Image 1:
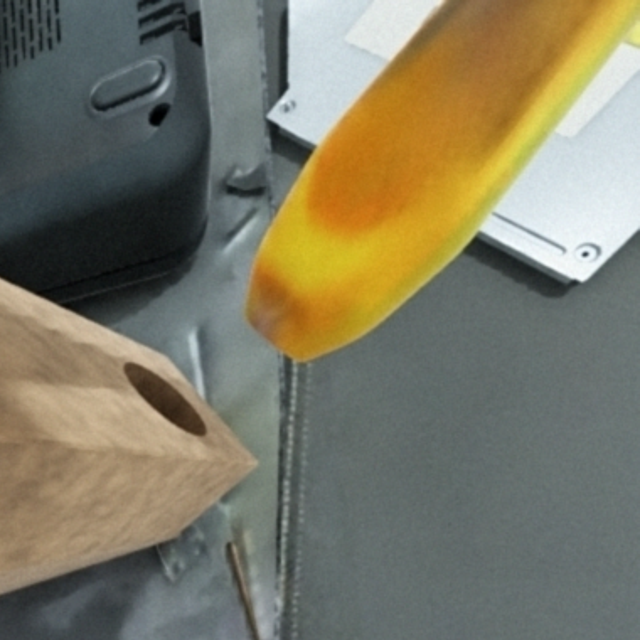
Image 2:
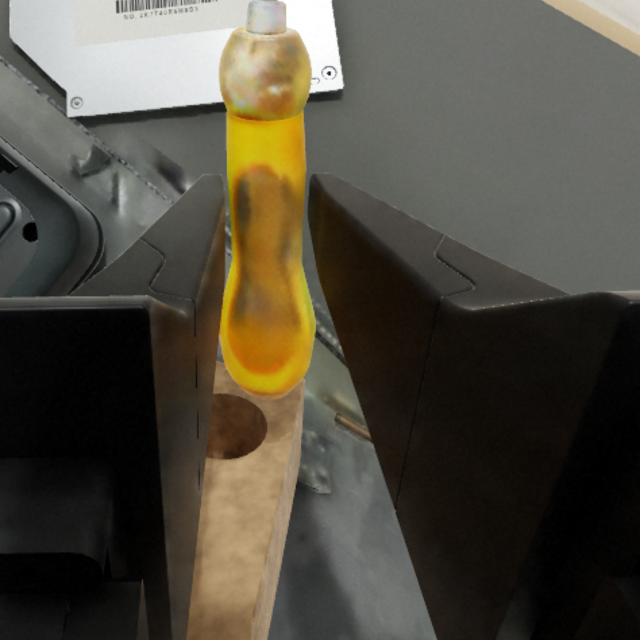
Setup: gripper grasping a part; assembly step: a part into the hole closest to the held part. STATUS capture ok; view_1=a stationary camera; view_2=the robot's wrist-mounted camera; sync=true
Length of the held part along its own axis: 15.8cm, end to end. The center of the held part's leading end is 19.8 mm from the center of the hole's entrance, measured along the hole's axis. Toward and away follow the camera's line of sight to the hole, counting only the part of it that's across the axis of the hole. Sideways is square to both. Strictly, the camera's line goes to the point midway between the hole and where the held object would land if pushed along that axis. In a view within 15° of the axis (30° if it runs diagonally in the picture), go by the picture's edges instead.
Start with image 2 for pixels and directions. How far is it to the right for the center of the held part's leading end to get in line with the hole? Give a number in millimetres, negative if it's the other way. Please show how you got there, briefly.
Leading end at (265, 381), hole at (222, 423)
Gap along the axis ≈ 19.8 mm
Pushed straight in, it lands at (263, 450)
Its miss has a component of 41.7 px to the right
Scale that way ≈ 4.02 px/mm
Offset = 41.7 / 4.02 = 10.4 mm
Answer: -10.4
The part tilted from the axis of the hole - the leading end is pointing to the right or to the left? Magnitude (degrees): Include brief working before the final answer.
Leading end at (265, 381)
50 mm back along its center line: (269, 187)
If it were straight, that would be at (273, 177)
The difference has a component of 4.9 px to the left
At about 4.97 px/mm, that's 4.9 / 4.97 = 1.0 mm
Its tail end leans asin(1.0 / 50) = 1° that way, so its leading end points to the right
Answer: right, 1°
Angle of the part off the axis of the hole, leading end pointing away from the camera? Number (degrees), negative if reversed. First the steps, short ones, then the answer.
If it were straight, the part would be seen about 52° from end-on
It's seen about 45° from end-on
Its tail end leans 52 - 45 = 7° nearer to the camera, so its leading end points further from the camera
Answer: 7
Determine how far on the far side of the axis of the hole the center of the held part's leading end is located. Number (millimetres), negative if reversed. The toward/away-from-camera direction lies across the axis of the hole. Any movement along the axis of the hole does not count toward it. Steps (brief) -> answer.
Image 2: leading end at (265, 381), hole at (222, 423)
Image 1: leading end at (271, 339), hole at (166, 398)
Let g be the gap along the axis, d the offset away from image 2's camera, and s the offset to the right in image 2
s ≈ 10.4 mm
In image 2 it looks 9.1 mm out along the axis: 0.74 g + 0.67 d - 0.03 s = 9.1
In image 1 it looks 16.4 mm out along the axis: 0.97 g + 0.24 d - 0.09 s = 16.4
Solving: g = 19.8 mm, d = -7.8 mm
Answer: -7.8
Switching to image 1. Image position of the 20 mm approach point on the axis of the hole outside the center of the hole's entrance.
(239, 306)
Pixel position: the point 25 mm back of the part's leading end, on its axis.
(459, 115)
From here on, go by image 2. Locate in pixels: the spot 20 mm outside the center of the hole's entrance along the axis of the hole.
(223, 357)
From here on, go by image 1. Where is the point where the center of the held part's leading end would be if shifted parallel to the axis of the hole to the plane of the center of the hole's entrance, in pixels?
(185, 434)
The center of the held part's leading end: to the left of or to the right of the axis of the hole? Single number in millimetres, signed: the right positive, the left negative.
7.7
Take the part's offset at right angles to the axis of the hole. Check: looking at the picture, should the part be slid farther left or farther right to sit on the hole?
Farther left
